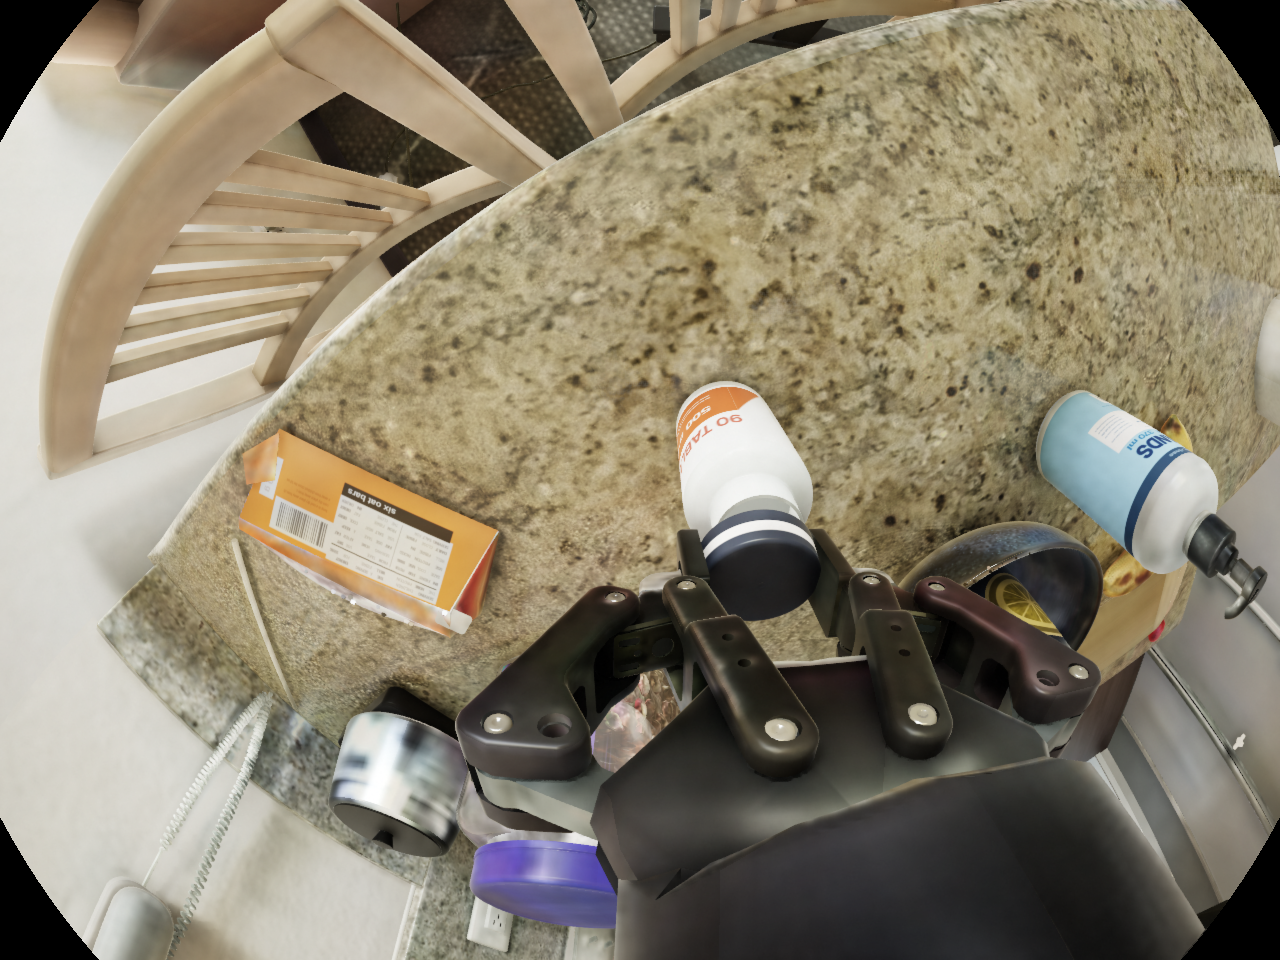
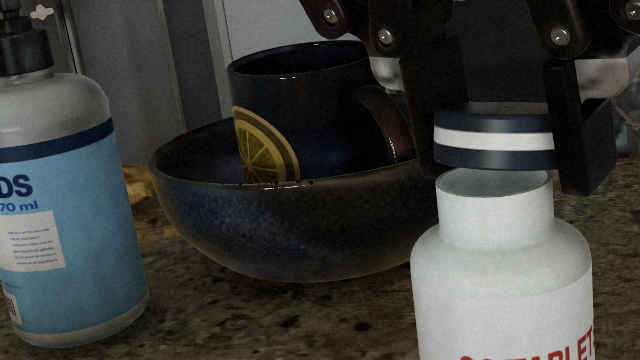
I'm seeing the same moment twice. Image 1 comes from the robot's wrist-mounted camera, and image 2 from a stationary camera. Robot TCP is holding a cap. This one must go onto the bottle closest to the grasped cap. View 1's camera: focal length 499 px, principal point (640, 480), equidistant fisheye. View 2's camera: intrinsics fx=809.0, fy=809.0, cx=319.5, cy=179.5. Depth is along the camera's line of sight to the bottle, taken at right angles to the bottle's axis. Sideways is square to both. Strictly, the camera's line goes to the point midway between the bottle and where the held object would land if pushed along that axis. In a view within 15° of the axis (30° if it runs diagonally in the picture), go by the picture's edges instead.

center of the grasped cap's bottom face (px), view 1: (755, 553)
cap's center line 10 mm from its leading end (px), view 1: (759, 575)
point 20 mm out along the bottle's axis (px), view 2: (487, 107)
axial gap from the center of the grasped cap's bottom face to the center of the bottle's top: 4.2 mm
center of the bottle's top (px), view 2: (492, 178)
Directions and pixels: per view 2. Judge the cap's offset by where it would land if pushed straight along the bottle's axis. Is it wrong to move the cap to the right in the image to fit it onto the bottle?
Yes
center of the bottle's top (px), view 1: (760, 535)
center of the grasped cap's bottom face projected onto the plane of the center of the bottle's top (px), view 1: (753, 546)
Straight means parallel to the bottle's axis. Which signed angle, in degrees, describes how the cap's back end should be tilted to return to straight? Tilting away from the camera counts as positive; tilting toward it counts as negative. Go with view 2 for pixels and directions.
-8°
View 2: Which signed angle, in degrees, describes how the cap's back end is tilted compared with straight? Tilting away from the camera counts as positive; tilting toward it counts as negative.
+8°
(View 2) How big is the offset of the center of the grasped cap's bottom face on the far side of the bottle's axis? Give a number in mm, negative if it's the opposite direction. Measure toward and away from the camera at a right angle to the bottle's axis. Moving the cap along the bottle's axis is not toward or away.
2.8
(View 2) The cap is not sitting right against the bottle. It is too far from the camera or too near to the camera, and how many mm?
Too far from the camera, by 2.8 mm.
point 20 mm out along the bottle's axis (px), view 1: (771, 571)
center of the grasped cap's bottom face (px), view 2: (505, 159)
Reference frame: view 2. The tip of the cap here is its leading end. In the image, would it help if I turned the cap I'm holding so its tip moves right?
Yes
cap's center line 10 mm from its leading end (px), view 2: (506, 123)
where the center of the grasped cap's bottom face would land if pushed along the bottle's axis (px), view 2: (506, 174)
